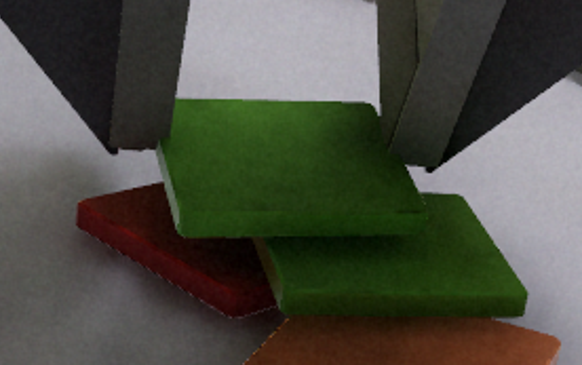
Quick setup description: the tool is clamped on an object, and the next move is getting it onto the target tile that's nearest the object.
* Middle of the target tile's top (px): (382,236)
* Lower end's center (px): (282,176)
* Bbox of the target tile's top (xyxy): [241, 182, 533, 294]
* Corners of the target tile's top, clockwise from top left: (241,182), (463,192), (533,294), (284,290)
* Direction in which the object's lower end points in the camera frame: [-0.21, 0.88, 0.42]
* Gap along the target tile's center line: 3 mm
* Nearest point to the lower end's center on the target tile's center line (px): (386,214)
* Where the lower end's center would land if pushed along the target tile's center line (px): (279,198)

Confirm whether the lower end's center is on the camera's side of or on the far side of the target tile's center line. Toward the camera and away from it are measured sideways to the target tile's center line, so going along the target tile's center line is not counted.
Far side

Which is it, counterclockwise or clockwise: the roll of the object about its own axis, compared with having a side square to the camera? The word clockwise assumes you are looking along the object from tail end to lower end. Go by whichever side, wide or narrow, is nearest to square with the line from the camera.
Counterclockwise

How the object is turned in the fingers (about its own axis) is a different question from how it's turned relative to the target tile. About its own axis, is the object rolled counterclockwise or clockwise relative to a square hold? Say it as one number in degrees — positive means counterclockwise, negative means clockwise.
7

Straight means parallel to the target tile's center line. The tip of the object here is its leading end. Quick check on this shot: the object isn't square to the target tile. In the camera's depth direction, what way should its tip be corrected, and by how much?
Toward the camera, 6°

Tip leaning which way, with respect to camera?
Away from the camera.
